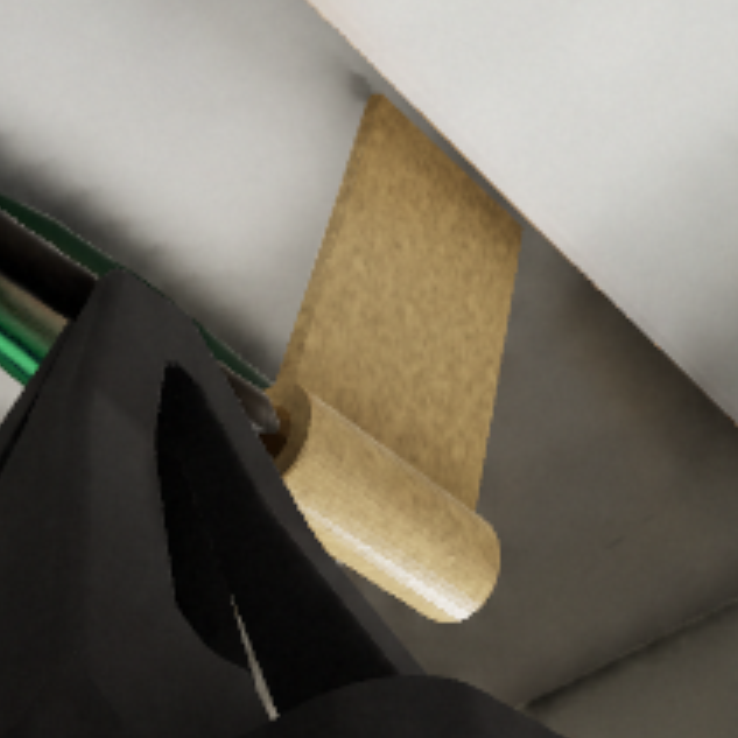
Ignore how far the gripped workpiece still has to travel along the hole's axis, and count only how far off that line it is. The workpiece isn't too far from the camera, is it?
No, it isn't.
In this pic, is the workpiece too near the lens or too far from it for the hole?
Too near
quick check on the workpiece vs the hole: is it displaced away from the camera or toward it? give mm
toward the camera, 2.4 mm
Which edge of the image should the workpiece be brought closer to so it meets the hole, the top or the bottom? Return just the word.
bottom
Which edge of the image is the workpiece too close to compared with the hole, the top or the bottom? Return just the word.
top
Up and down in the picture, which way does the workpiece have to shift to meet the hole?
Down
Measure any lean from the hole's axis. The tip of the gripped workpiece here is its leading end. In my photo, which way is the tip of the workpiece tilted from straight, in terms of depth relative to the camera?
Away from the camera
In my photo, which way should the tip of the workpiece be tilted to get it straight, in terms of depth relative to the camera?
Toward the camera
